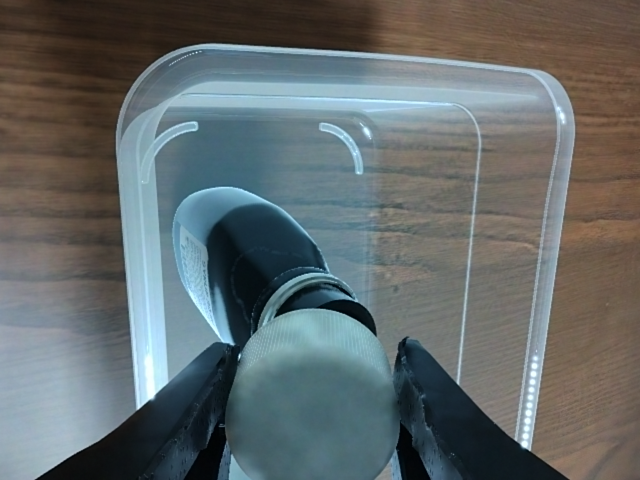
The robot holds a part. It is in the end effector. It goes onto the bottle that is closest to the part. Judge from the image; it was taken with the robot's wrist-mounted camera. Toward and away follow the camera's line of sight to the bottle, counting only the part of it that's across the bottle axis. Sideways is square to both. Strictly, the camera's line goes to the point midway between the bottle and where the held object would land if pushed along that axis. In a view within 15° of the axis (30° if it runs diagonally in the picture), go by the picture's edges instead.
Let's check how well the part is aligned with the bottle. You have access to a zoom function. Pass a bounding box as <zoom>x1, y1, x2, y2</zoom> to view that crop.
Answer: <zoom>0, 90, 390, 480</zoom>
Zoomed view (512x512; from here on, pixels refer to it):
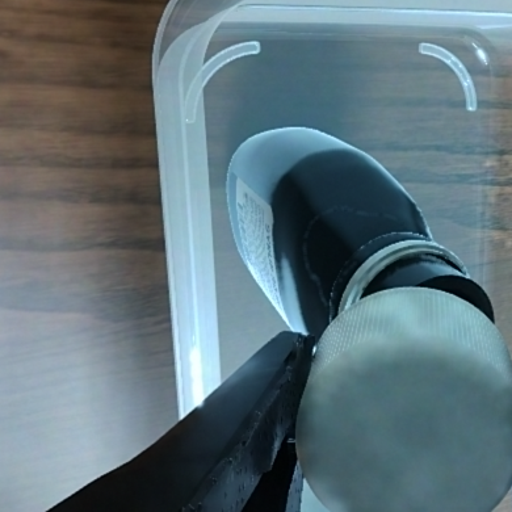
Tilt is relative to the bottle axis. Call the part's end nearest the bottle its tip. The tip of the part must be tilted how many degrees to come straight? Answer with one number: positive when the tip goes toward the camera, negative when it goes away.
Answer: +19.9°
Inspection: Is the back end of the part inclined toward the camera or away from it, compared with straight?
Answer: The back end is inclined 19.9° toward the camera.
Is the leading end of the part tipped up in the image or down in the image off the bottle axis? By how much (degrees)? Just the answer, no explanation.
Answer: Up, 19.4°
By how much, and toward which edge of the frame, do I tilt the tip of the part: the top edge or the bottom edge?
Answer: 19.4° toward the bottom edge
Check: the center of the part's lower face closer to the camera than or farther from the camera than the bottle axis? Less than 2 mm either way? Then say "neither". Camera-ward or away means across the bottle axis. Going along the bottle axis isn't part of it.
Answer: Closer
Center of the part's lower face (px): [412, 381]
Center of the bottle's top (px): [440, 339]
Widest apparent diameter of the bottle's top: 134 px
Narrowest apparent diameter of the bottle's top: 103 px
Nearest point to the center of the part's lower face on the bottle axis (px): [495, 387]
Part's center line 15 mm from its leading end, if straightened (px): [465, 438]
